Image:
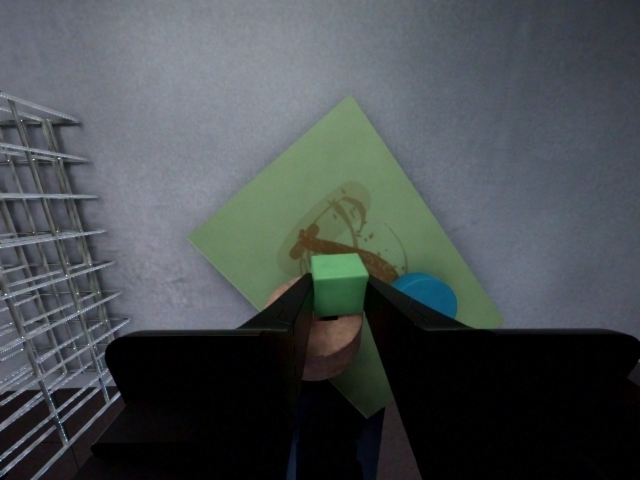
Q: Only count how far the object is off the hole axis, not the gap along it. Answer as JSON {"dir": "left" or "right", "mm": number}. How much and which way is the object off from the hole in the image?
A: {"dir": "right", "mm": 13.5}
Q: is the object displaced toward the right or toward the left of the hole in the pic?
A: toward the right
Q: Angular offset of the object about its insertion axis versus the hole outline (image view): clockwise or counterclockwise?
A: counterclockwise
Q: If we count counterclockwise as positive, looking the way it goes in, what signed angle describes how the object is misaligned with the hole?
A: 4°
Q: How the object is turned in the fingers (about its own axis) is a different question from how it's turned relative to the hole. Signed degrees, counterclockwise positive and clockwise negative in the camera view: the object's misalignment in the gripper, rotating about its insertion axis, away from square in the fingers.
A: 6°
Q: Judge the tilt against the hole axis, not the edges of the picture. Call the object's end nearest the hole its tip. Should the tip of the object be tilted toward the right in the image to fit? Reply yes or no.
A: yes
